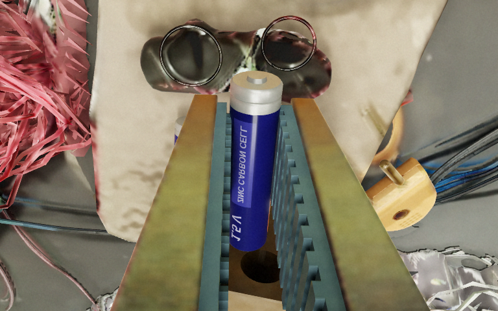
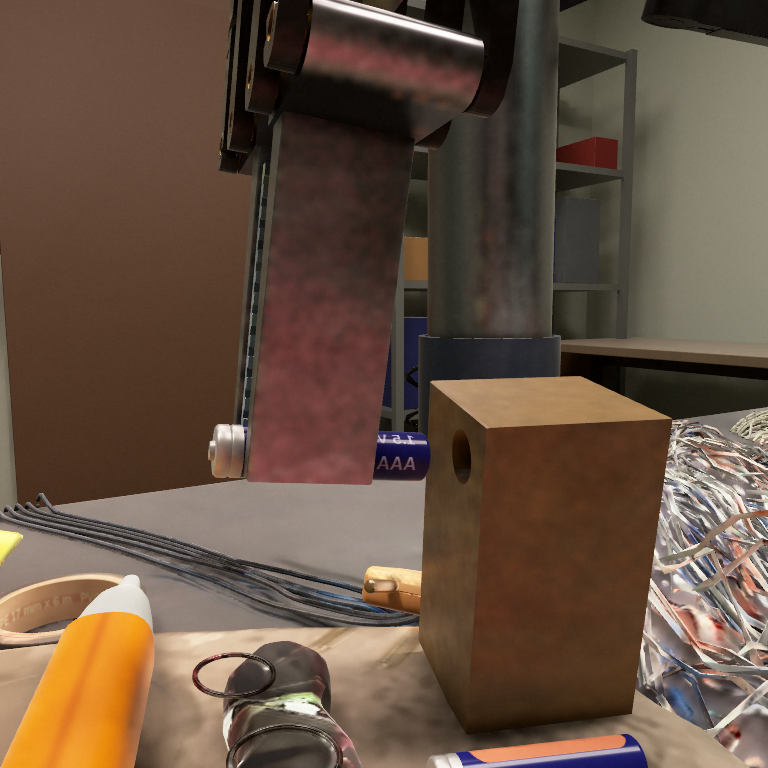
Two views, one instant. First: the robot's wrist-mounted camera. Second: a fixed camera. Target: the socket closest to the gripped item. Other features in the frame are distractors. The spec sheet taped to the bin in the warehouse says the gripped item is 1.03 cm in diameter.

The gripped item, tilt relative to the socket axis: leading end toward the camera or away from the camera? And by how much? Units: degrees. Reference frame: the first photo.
Away, 7.0°
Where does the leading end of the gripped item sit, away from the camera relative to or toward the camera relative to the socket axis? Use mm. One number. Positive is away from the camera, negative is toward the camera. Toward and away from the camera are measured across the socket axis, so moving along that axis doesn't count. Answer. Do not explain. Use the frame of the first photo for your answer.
-2.9
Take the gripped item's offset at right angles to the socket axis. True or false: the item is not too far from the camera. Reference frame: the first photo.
True
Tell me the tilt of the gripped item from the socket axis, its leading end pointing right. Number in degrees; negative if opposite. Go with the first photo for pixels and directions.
4.5
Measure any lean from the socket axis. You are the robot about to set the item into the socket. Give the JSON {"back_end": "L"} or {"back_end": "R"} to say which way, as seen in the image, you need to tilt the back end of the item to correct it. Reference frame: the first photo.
{"back_end": "R"}
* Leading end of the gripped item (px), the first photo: [246, 237]
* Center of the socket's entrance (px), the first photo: [262, 265]
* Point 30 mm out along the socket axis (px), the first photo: [282, 174]
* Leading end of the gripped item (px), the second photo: [422, 456]
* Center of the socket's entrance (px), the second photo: [461, 456]
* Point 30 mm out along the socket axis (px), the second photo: [330, 464]
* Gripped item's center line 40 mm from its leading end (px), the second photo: [232, 451]
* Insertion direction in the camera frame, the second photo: [0.97, -0.03, 0.23]
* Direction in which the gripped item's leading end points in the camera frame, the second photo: [0.94, 0.06, 0.33]
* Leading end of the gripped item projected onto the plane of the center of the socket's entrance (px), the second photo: [470, 453]
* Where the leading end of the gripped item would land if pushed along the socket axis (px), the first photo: [241, 268]
